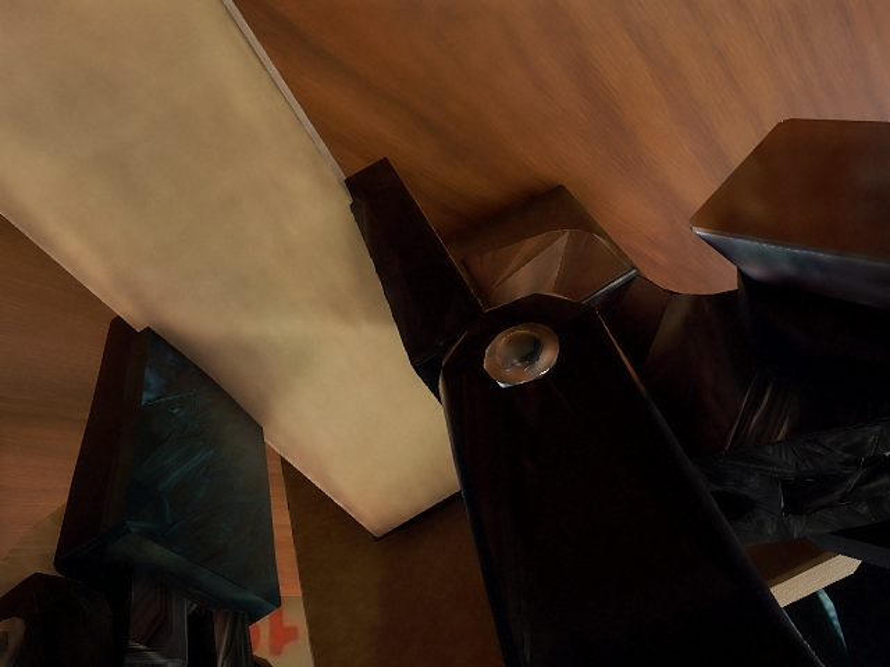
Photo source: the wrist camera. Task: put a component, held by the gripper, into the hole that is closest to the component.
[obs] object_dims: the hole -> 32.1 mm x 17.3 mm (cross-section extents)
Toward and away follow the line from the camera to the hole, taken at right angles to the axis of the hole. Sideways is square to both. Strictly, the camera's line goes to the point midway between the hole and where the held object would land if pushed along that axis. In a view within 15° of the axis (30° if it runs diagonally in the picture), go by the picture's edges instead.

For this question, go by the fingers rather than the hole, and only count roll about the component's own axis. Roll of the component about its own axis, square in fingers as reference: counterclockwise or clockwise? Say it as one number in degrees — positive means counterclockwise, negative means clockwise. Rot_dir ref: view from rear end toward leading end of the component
1

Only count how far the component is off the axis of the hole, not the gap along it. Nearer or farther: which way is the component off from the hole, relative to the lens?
Nearer

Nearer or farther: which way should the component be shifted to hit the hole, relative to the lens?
Farther

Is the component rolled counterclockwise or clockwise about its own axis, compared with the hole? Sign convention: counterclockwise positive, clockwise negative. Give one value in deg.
3

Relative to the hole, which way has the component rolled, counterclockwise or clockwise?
counterclockwise

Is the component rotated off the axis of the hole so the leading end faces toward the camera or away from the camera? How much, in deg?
toward, 9 degrees

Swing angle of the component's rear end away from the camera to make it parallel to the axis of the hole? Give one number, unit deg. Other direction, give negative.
-9

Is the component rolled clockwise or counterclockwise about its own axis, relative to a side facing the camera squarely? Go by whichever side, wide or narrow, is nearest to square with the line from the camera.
clockwise

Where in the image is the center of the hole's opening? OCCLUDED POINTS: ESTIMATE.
(437,464)

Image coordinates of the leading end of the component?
(436,467)

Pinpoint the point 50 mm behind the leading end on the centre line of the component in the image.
(271,277)

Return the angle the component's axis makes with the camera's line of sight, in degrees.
41 degrees

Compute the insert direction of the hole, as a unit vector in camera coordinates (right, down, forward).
[0.35, 0.57, 0.74]

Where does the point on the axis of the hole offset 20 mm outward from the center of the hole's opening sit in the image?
(393,415)

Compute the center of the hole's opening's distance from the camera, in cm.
11.3 cm

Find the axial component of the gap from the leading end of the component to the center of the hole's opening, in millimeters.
2 mm

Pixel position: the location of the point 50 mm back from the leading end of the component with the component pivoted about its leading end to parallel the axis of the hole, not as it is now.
(289,304)

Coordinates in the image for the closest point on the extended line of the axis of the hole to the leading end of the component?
(432,459)

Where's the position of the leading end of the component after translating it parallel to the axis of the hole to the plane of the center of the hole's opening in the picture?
(441,472)

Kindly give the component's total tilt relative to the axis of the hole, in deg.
9 degrees
